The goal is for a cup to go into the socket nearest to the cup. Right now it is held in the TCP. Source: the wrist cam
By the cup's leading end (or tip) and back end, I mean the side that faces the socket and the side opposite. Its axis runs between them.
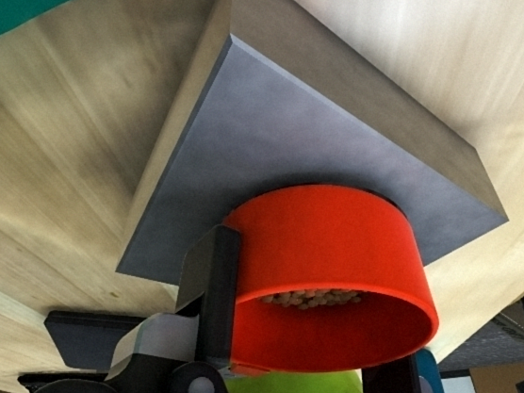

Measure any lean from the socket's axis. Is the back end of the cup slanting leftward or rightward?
It slants leftward.
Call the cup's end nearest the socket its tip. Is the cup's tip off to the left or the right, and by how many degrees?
The right, 3°
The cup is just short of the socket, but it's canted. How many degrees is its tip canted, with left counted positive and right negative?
-3°
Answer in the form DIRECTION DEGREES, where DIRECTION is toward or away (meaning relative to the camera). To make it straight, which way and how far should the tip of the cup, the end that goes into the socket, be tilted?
toward 2
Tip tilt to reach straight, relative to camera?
2° toward the camera.
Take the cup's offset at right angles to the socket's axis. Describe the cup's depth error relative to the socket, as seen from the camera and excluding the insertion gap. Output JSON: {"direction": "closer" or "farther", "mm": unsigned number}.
{"direction": "closer", "mm": 9.6}
